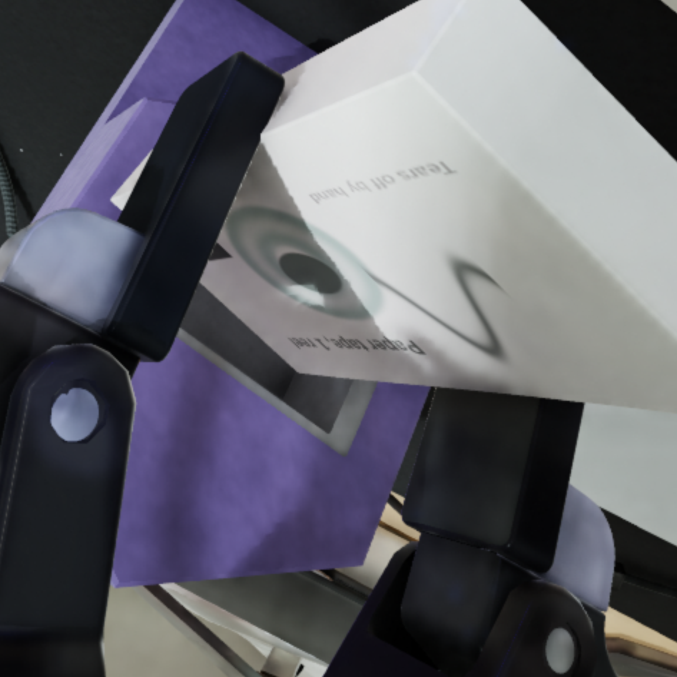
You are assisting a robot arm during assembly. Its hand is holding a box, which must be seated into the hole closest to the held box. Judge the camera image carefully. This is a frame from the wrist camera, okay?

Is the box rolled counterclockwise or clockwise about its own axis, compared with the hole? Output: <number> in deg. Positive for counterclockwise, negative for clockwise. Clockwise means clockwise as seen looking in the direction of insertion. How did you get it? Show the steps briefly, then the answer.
Across its leading end, its midline runs from (135, 168) to (320, 339)
Matched to the hole, that would run from (127, 179) to (326, 327)
So it's rolled about 6° clockwise
Answer: -6
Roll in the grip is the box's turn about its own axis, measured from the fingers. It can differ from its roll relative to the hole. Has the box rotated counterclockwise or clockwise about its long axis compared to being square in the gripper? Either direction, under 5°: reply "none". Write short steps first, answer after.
Across its leading end, its midline runs from (135, 168) to (320, 339)
Square in the fingers, that would run from (120, 190) to (331, 315)
So it's rolled about 12° clockwise
Answer: Clockwise
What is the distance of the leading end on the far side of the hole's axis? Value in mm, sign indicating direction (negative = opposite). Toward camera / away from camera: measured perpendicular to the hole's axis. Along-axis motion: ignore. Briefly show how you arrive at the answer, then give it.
Leading end at (229, 255), hole at (251, 323)
Gap along the axis ≈ 8.0 mm
Pushed straight in, it lands at (211, 258)
Its miss has a component of 34.0 px to the near side
Scale that way ≈ 4.55 px/mm
Offset = 34.0 / 4.55 = 7.5 mm
Answer: -7.5
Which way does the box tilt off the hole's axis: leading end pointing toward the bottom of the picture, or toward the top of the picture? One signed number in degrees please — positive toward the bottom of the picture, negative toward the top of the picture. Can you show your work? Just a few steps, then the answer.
Leading end at (229, 255)
50 mm back along its center line: (376, 232)
If it were straight, that would be at (381, 227)
The difference has a component of 4.1 px toward the bottom of the picture
At about 7.37 px/mm, that's 4.1 / 7.37 = 0.6 mm
Its rear end leans asin(0.6 / 50) = 1° that way, so its leading end points toward the top of the picture
Answer: -1
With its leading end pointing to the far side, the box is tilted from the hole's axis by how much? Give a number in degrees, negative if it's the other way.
1
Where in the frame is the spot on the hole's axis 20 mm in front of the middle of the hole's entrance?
(302, 322)
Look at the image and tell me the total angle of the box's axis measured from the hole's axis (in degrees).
1
